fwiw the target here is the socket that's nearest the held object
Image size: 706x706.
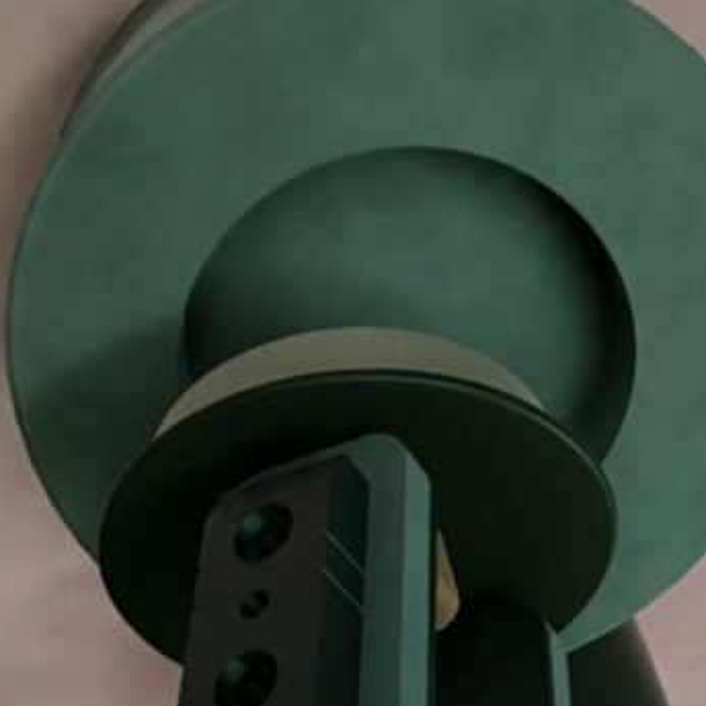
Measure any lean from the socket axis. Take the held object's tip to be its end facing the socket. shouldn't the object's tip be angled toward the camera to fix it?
no

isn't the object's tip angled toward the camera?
yes

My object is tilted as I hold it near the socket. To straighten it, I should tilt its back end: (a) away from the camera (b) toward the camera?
b

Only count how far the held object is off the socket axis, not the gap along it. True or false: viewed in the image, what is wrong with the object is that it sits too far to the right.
False

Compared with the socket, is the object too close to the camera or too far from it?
Too far

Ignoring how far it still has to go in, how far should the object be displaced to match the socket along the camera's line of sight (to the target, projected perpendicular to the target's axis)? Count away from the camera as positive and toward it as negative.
-4.6 mm

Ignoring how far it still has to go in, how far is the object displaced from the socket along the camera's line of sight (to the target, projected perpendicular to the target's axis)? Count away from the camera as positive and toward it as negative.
+4.6 mm
